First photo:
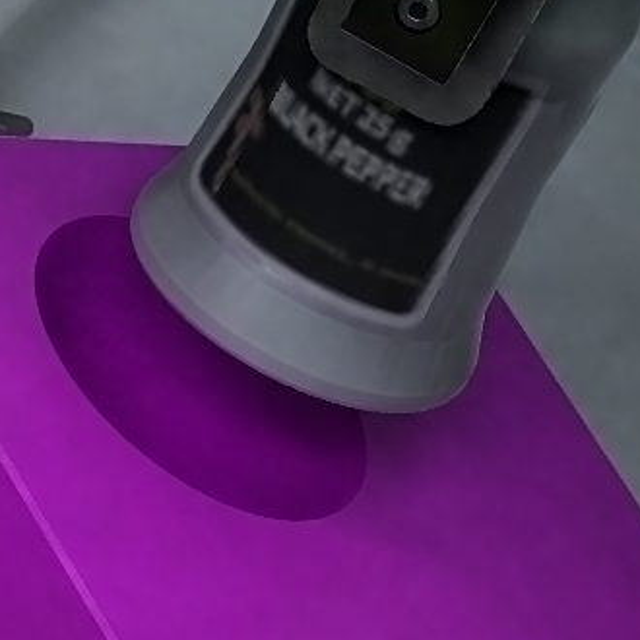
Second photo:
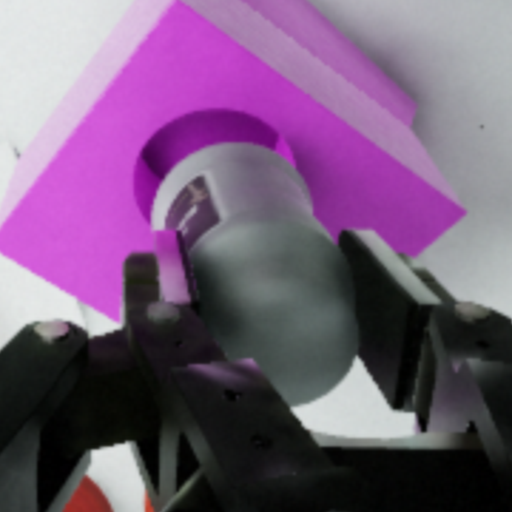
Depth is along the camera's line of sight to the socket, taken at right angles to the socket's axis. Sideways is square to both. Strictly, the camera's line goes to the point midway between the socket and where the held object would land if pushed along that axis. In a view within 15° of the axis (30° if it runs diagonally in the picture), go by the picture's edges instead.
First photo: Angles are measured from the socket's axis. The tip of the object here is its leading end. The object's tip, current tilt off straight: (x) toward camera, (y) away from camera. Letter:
x
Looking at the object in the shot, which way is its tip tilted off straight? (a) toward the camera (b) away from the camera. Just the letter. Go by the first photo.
a
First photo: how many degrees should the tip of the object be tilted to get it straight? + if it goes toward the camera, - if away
-3°
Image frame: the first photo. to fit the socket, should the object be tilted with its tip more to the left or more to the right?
left
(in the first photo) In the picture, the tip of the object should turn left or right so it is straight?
left
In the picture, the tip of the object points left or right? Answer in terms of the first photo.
right
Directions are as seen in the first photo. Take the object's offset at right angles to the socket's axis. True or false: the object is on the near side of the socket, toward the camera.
False
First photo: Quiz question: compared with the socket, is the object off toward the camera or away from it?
Away from it
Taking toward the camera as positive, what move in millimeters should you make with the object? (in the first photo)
4.4 mm
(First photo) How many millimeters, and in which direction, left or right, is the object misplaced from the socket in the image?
3.2 mm, right
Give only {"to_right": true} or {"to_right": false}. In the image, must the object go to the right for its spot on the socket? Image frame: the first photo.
{"to_right": false}
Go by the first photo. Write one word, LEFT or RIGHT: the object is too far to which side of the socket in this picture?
RIGHT
